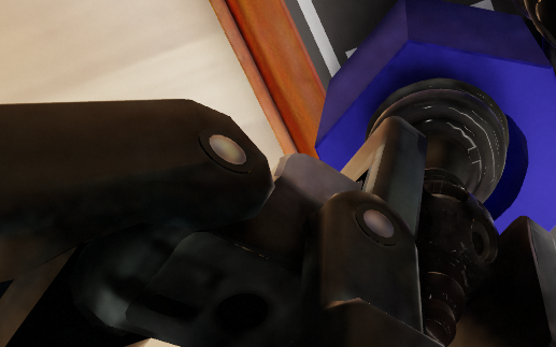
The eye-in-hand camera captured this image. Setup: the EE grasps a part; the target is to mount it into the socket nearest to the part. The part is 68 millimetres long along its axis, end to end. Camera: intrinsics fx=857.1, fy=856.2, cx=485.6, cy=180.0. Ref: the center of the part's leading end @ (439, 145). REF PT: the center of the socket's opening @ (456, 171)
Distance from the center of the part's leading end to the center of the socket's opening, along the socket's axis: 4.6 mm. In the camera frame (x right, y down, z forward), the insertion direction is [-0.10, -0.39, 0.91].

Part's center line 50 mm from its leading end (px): (433, 266)
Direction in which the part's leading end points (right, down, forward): [-0.03, -0.41, 0.91]
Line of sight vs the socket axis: 23.0°
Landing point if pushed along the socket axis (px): (437, 138)
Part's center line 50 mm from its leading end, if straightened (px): (456, 262)
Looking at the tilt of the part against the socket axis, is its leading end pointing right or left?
Right
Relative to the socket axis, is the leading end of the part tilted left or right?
Right
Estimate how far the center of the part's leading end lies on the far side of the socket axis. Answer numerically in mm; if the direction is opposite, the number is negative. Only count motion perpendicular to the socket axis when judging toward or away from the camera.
-8.2
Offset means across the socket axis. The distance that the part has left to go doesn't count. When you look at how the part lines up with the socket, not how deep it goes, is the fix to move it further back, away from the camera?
Yes
